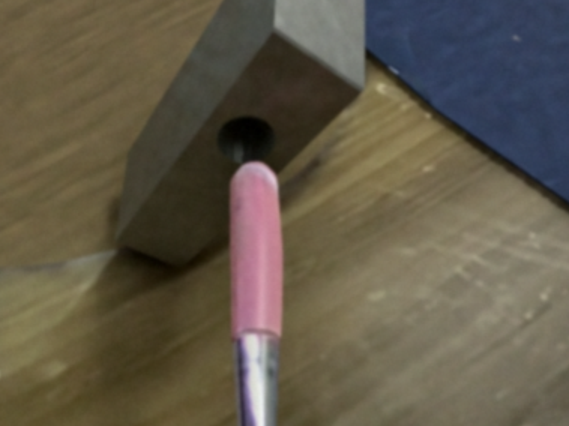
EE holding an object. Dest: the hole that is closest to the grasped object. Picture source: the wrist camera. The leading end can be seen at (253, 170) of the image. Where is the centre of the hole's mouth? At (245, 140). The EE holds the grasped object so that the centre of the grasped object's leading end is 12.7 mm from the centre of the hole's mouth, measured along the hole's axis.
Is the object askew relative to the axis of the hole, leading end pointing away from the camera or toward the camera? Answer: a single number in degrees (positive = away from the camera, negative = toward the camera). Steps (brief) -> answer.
If it were straight, the object would be seen about 47° from end-on
It's seen about 46° from end-on
Its tail end leans 47 - 46 = 1° toward the camera, so its leading end points away from the camera
Answer: +1
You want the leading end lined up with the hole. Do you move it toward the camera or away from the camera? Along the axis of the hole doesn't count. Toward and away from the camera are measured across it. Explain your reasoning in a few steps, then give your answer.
Leading end at (253, 170), hole at (245, 140)
Gap along the axis ≈ 12.7 mm
Pushed straight in, it lands at (256, 126)
Its miss has a component of 14.7 px toward the camera
Scale that way ≈ 3.47 px/mm
Offset = 14.7 / 3.47 = 4.2 mm
Answer: away
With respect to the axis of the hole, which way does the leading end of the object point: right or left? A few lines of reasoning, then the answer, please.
Leading end at (253, 170)
50 mm back along its center line: (255, 370)
If it were straight, that would be at (239, 371)
The difference has a component of 16.5 px right
At about 4.98 px/mm, that's 16.5 / 4.98 = 3.3 mm
Its tail end leans asin(3.3 / 50) = 4° that way, so its leading end points left
Answer: left
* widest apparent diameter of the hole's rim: 58 px
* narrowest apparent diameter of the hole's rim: 47 px
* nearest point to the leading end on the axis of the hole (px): (242, 184)
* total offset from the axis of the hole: 4.8 mm
